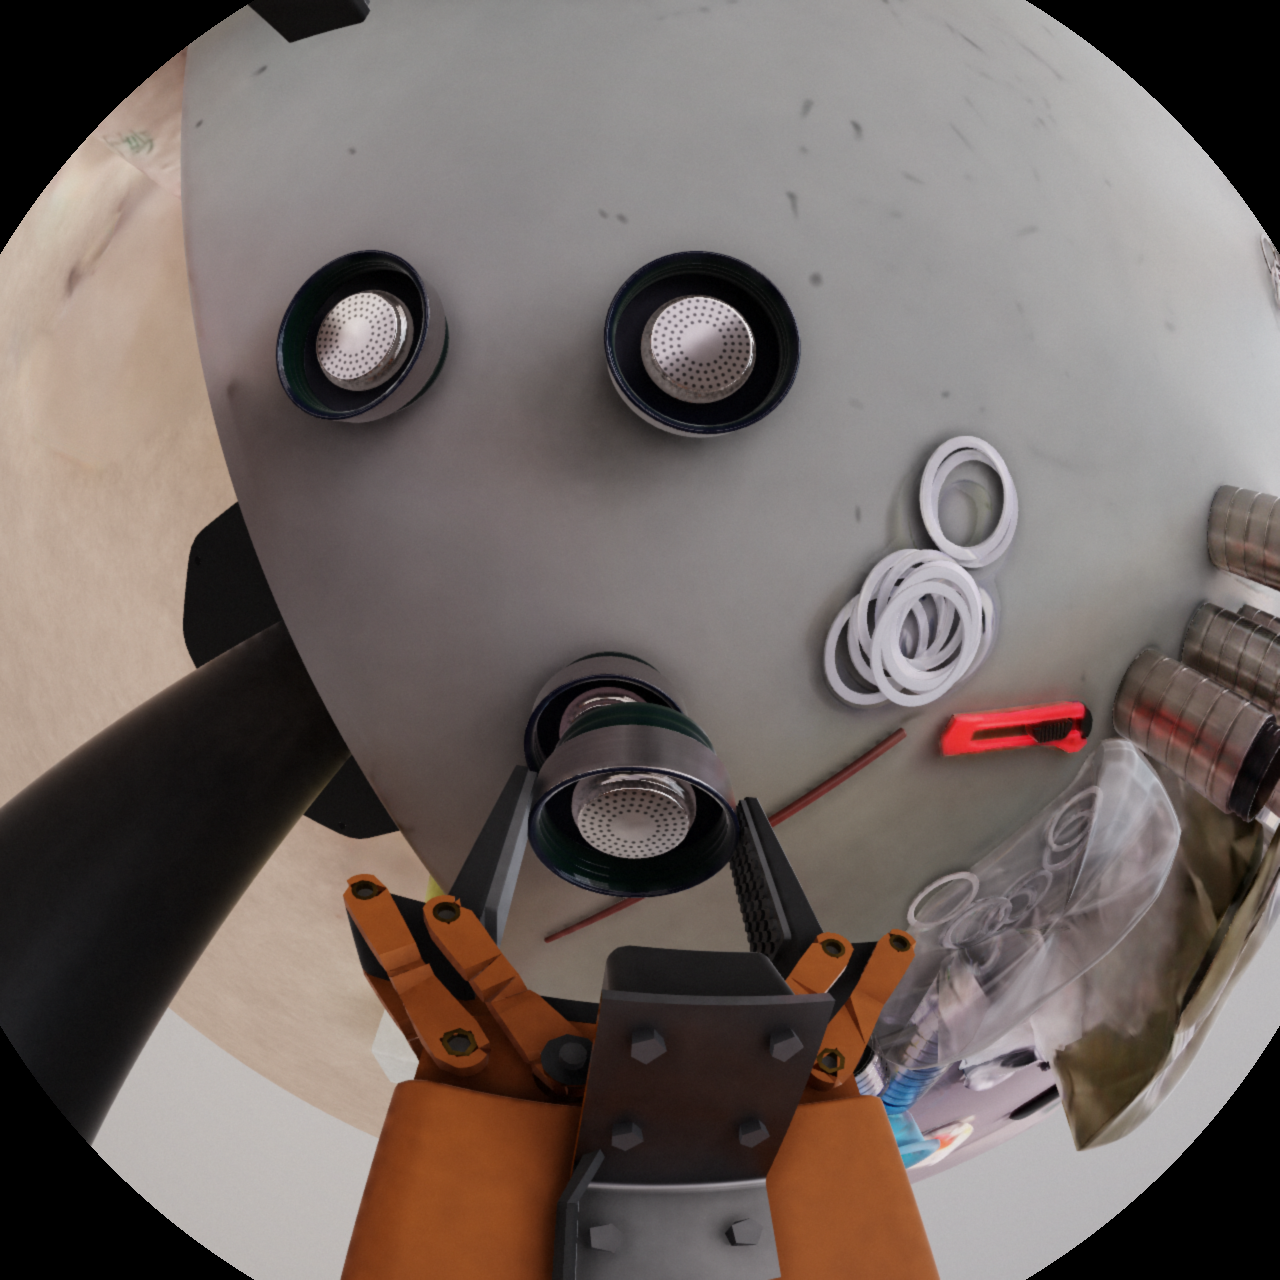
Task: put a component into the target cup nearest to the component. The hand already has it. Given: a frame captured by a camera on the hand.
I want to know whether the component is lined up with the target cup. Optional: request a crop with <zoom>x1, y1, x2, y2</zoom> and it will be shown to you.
<zoom>490, 580, 820, 910</zoom>
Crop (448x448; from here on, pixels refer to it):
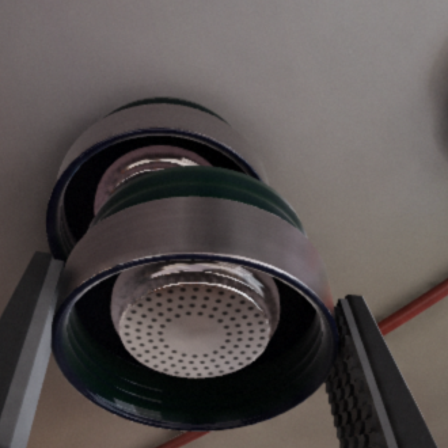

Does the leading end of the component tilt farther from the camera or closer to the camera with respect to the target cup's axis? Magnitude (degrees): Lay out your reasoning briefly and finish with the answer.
Leading end at (197, 251)
30 mm back along its center line: (194, 334)
If it were straight, that would be at (199, 318)
The difference has a component of 17.5 px farther from the camera
At about 3.18 px/mm, that's 17.5 / 3.18 = 5.5 mm
Its tail end leans asin(5.5 / 30) = 11° that way, so its leading end points closer to the camera
Answer: 11° closer

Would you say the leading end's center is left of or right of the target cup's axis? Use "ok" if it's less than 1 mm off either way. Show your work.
Leading end at (197, 251), target cup at (160, 234)
Gap along the axis ≈ 13.7 mm
Pushed straight in, it lands at (195, 225)
Its miss has a component of 35.2 px right
Scale that way ≈ 3.43 px/mm
Offset = 35.2 / 3.43 = 10.3 mm
Answer: Right

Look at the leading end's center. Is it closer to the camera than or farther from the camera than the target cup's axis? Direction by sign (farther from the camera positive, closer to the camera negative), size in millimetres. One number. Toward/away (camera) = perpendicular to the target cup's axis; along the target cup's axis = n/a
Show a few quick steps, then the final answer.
Leading end at (197, 251), target cup at (160, 234)
Gap along the axis ≈ 13.7 mm
Pushed straight in, it lands at (195, 225)
Its miss has a component of 9.2 px closer to the camera
Scale that way ≈ 2.91 px/mm
Offset = 9.2 / 2.91 = 3.2 mm
Answer: -3.2

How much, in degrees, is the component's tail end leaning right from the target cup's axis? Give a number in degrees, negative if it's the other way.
-2

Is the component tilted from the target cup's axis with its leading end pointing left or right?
Right
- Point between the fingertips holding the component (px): (195, 293)
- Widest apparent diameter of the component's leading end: 216 px
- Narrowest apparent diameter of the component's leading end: 156 px
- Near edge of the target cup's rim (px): (159, 133)
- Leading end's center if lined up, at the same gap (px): (159, 260)
